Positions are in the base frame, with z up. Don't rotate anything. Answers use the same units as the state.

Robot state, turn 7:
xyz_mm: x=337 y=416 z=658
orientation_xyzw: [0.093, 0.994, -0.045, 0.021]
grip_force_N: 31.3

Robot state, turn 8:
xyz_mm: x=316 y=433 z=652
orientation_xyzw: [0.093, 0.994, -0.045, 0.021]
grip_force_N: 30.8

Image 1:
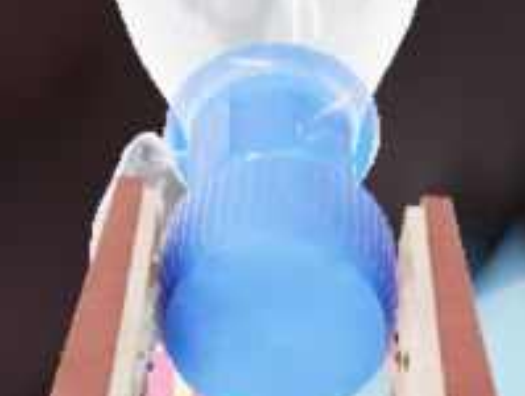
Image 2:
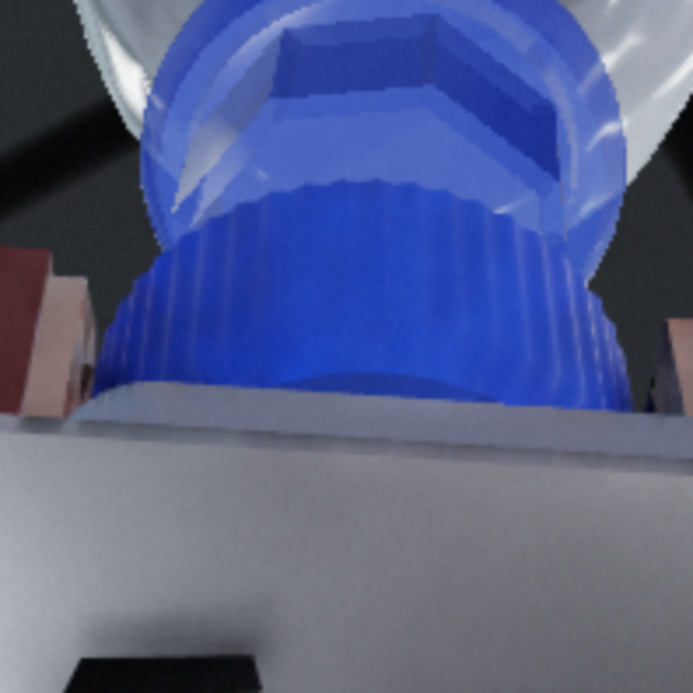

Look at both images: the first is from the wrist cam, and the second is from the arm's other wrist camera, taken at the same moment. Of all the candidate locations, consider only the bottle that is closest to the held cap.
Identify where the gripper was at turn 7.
x=337 y=416 z=658

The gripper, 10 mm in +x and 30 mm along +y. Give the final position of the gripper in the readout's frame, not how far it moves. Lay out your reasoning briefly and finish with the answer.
Now at x=316 y=433 z=652
Move by x=10 y=30 z=0
x: 316 + 10 = 326
y: 433 + 30 = 463
z: 652 + 0 = 652
Final answer: x=326 y=463 z=652

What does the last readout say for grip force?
30.8 N
